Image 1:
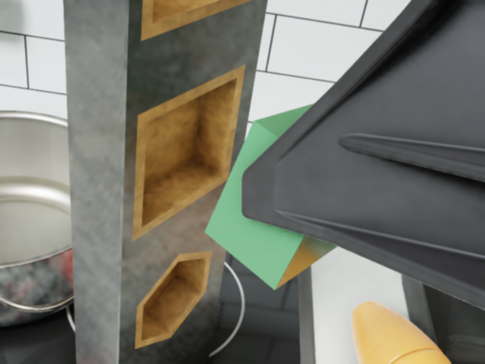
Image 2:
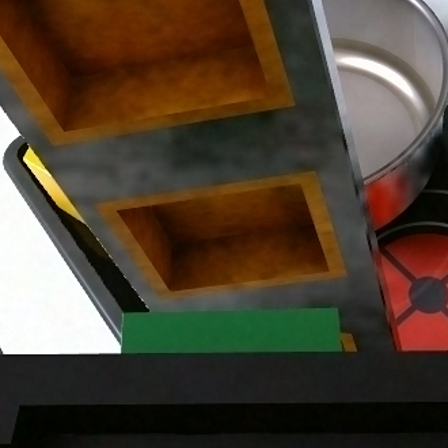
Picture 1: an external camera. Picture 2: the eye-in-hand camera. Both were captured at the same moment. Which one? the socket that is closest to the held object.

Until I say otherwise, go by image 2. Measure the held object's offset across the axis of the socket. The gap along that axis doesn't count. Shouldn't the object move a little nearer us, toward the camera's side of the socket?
No
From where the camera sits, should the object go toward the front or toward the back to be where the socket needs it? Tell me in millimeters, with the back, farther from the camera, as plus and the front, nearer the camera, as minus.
+9.3 mm
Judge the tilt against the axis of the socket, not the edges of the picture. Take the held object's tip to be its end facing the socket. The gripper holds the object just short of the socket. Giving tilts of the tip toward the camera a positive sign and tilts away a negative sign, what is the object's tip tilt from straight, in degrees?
+7°
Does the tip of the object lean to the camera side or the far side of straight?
It leans to the camera side, by 7°.
